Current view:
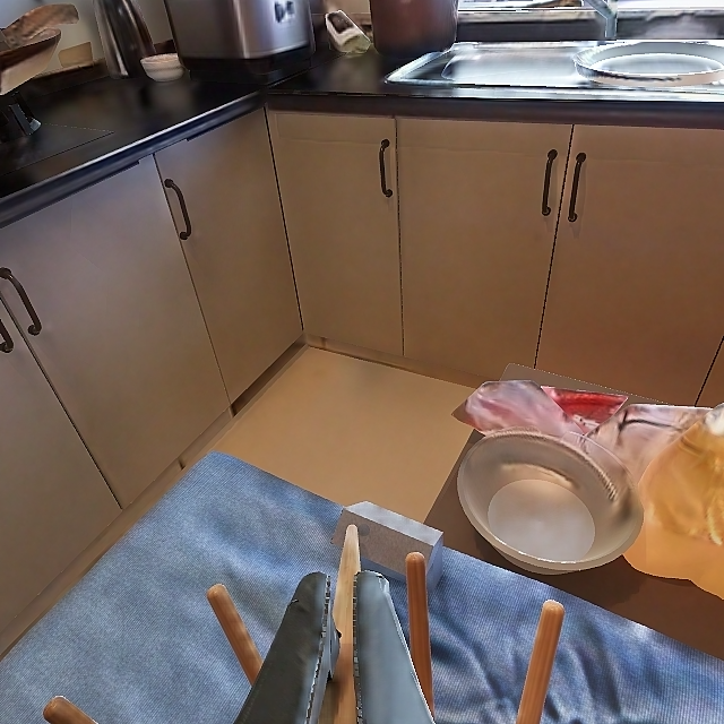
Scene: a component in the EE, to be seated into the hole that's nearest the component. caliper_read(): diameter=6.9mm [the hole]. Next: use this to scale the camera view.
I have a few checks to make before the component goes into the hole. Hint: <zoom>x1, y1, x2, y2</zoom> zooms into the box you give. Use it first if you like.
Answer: <zoom>290, 470, 410, 590</zoom>
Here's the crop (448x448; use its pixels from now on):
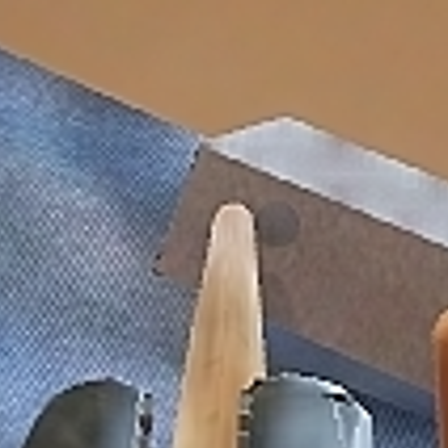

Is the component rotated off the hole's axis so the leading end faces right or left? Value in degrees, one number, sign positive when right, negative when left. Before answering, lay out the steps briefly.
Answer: Leading end at (233, 223)
50 mm back along its center line: (231, 273)
If it were straight, that would be at (134, 270)
The difference has a component of 93.8 px right
At about 7.98 px/mm, that's 93.8 / 7.98 = 11.8 mm
Its back end leans asin(11.8 / 50) = 14° that way, so its leading end points left
So: -14

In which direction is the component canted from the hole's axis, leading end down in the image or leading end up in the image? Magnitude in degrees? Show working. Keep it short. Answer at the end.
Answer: Leading end at (233, 223)
50 mm back along its center line: (231, 273)
If it were straight, that would be at (134, 270)
The difference has a component of 1.4 px down in the image
At about 8.54 px/mm, that's 1.4 / 8.54 = 0.2 mm
Its back end leans asin(0.2 / 50) = 0° that way
So: 0°

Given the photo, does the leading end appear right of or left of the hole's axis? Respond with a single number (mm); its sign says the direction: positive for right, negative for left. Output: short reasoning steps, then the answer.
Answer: Leading end at (233, 223), hole at (276, 224)
Gap along the axis ≈ 9.2 mm
Pushed straight in, it lands at (248, 216)
Its miss has a component of 28.3 px left
Scale that way ≈ 6.55 px/mm
Offset = 28.3 / 6.55 = 4.3 mm
So: -4.3
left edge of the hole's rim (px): (254, 223)
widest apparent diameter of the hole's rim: 48 px
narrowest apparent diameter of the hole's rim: 45 px
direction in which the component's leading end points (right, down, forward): [-0.01, 0.18, 0.98]
